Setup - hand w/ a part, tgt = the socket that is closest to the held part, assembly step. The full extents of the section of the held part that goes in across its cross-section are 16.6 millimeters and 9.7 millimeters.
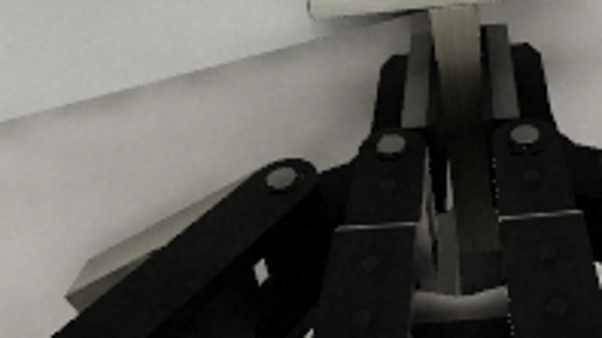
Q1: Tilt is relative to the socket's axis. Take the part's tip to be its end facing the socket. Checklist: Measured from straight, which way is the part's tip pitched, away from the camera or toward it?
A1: The tip is pitched 2.1° toward the camera.
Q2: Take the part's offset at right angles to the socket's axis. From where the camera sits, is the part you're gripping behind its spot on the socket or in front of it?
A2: Behind
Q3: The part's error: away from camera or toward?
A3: Away from the camera.
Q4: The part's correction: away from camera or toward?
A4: Toward the camera.
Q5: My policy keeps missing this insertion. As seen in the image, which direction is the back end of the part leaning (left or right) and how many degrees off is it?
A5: Left, 3.8 degrees
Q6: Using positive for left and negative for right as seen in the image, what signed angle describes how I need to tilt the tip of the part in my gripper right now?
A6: 3.8°
